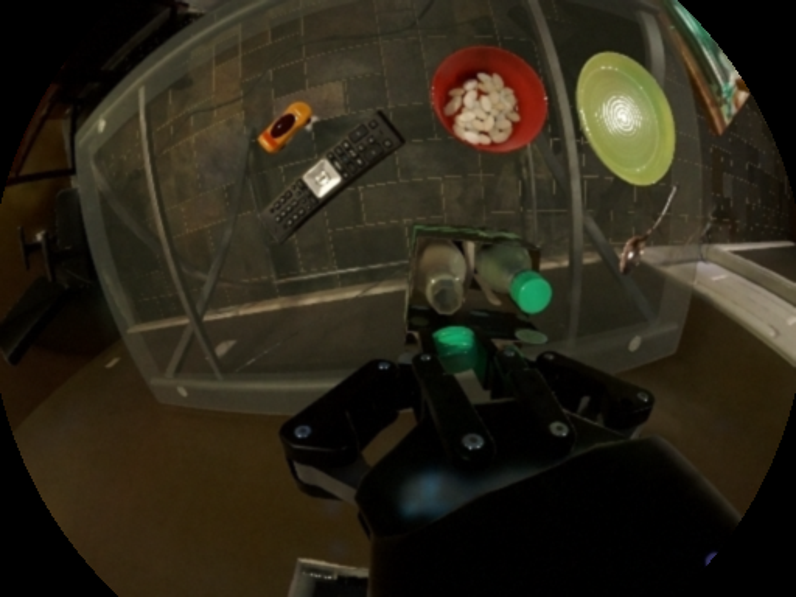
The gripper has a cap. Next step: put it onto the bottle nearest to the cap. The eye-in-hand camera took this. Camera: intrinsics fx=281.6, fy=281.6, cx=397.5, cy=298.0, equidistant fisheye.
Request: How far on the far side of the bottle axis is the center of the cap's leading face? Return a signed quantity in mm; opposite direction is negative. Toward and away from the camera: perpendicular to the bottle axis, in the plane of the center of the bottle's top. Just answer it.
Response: 10.8

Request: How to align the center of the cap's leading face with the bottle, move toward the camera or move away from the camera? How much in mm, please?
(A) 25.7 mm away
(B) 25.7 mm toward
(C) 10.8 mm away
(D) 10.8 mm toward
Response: D

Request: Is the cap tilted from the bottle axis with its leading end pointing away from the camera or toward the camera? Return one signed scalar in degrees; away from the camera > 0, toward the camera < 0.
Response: -27
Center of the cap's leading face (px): (451, 338)
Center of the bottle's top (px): (446, 300)
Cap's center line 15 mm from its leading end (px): (454, 361)
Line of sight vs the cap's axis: 59°
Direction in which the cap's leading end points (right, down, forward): [0.00, -0.77, 0.64]
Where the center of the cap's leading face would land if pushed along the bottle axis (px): (446, 316)
